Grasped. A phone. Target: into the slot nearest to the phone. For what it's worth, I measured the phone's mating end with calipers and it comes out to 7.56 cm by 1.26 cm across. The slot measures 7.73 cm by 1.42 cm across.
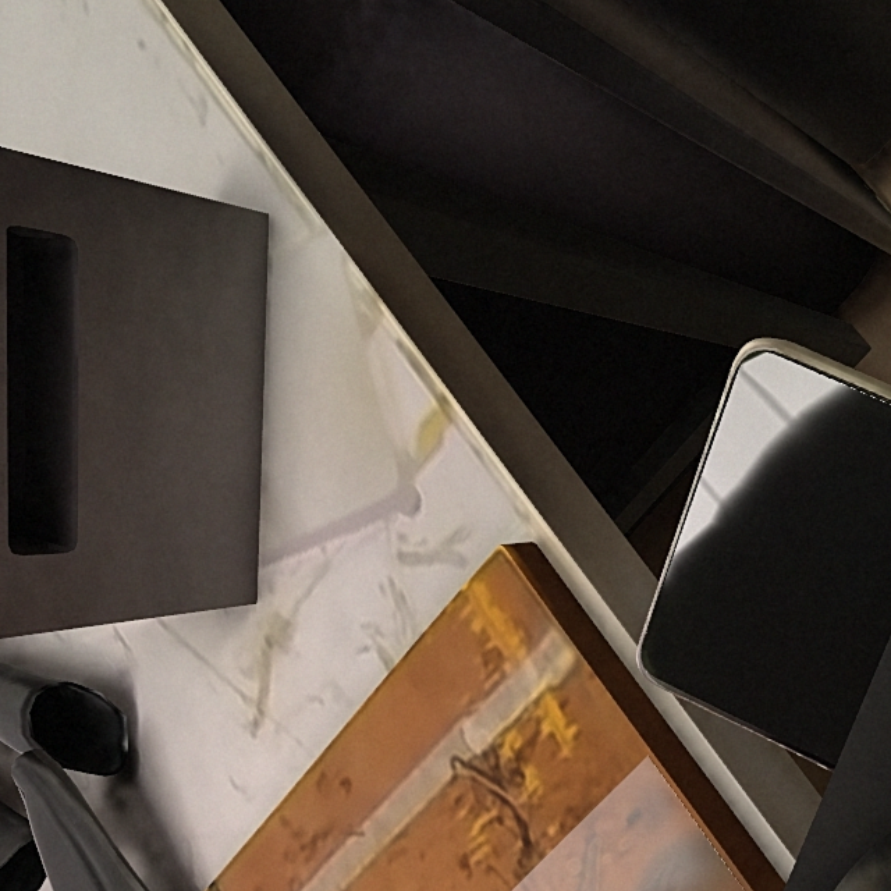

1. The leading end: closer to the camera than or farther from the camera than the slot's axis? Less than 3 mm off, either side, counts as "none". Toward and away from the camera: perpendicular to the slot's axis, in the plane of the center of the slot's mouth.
Farther
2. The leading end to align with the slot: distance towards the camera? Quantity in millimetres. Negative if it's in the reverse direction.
25.9
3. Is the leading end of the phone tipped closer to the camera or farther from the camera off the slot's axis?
Closer
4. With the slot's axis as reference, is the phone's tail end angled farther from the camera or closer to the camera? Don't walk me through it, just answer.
Farther
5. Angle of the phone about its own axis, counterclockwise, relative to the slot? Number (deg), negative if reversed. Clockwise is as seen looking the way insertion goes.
4
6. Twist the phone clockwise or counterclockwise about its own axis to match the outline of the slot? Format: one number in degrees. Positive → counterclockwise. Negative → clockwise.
-4
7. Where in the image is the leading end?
x=691, y=506
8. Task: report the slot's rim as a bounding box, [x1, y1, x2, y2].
[5, 223, 79, 557]
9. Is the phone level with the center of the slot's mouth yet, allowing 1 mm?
No
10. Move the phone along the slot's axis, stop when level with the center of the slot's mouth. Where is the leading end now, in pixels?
x=161, y=412
